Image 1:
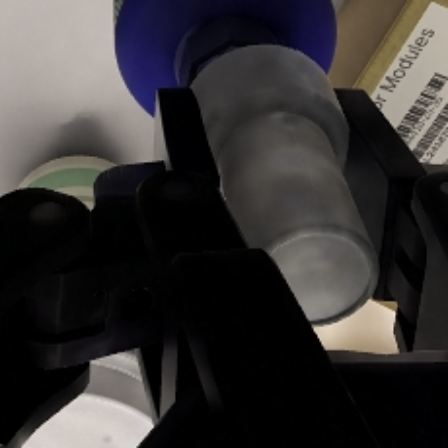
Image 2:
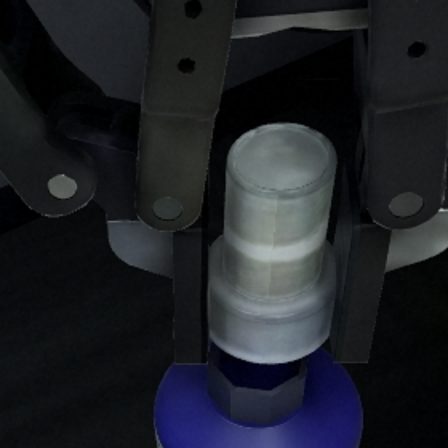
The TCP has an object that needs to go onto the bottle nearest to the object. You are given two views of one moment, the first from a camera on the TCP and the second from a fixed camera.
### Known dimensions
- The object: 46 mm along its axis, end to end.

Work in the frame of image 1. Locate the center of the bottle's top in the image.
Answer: (239, 90)
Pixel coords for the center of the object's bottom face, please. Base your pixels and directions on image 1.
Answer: (258, 111)
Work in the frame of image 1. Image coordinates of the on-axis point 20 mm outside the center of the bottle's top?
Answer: (255, 143)
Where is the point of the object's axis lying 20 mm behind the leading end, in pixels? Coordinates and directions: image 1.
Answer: (279, 173)
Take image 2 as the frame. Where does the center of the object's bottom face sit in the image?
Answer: (266, 311)
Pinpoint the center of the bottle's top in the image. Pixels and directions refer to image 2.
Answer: (258, 355)
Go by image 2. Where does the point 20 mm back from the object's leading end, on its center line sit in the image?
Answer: (272, 250)
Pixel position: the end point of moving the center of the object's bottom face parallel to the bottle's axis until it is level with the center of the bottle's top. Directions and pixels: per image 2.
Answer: (264, 346)
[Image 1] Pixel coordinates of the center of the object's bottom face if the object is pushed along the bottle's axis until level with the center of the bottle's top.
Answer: (247, 79)
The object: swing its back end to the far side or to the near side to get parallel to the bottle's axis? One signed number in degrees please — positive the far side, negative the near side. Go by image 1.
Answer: -2.0
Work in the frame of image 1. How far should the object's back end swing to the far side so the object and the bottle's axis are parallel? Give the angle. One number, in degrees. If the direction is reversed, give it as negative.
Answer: -2.0
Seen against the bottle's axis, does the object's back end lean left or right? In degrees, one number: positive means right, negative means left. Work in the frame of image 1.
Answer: 0.3
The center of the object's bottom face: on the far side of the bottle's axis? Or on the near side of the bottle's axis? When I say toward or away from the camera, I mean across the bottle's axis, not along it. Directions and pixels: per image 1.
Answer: near side
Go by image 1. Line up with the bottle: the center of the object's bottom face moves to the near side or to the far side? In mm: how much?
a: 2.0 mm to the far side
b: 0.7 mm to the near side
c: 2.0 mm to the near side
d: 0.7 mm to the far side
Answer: a
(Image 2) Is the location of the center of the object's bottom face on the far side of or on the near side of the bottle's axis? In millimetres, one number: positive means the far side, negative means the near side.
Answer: 2.7
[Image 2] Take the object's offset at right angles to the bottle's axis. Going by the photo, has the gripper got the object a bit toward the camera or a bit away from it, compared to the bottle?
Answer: A bit away from the camera, 2.7 mm.
